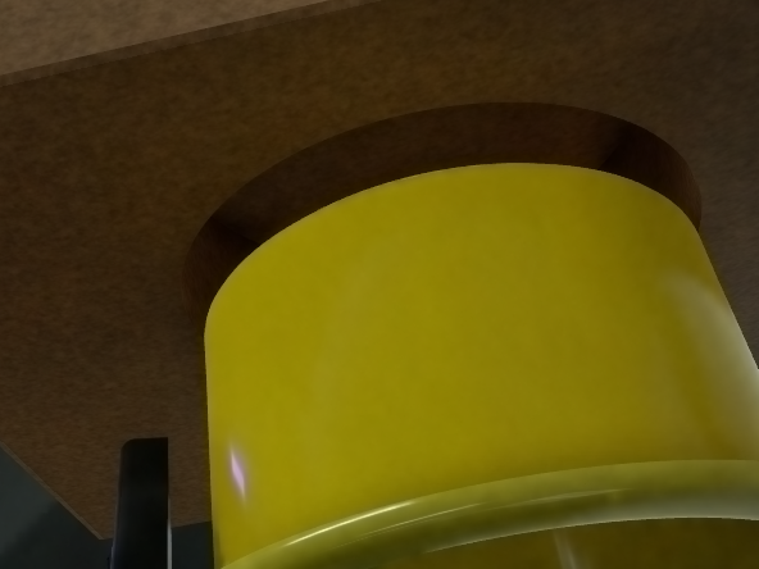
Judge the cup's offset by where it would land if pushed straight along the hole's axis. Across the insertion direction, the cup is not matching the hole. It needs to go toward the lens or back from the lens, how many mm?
Back from the lens, 3.6 mm.

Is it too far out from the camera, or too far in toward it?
Too far in toward the camera, 3.6 mm.
